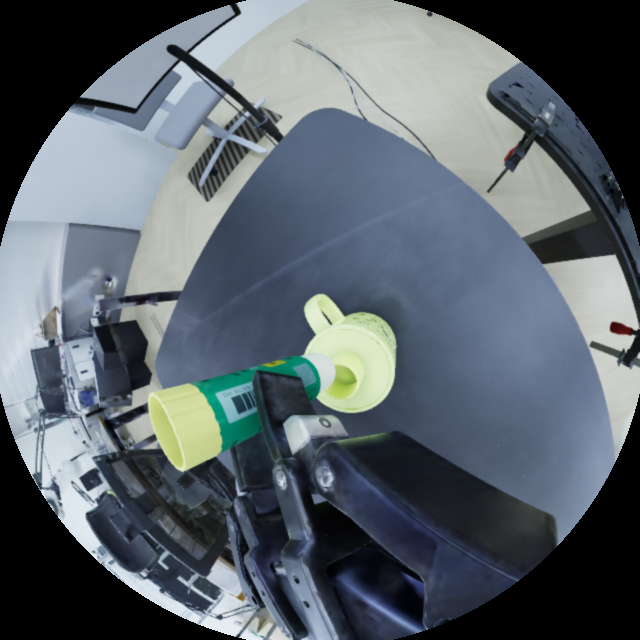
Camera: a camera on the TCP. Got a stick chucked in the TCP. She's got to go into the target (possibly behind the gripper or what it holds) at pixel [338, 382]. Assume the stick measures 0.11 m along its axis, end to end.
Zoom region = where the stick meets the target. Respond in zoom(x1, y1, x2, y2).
zoom(190, 300, 380, 490)
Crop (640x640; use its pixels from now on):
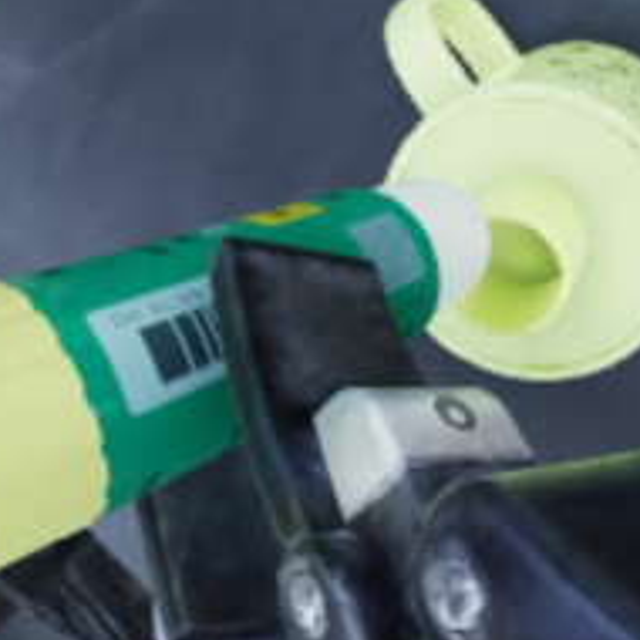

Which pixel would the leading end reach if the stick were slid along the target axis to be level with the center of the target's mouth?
(457, 217)

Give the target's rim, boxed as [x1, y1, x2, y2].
[443, 217, 562, 331]

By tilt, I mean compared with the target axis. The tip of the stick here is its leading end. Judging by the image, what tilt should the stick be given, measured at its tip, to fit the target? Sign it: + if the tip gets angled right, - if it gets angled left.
-10.8°

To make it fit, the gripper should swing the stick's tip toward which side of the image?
Left

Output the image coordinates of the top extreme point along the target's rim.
(503, 217)

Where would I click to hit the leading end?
(437, 237)

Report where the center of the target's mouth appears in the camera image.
(501, 276)

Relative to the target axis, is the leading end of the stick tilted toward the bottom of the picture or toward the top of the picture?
Down

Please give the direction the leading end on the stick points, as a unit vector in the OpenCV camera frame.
[0.50, -0.04, 0.87]

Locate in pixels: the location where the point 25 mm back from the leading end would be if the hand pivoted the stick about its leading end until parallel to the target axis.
(391, 283)

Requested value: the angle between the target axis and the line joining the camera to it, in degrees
26.9

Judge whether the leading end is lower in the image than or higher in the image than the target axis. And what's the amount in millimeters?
13 mm higher

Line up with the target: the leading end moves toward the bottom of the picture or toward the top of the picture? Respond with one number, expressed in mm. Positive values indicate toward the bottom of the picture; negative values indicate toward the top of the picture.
13
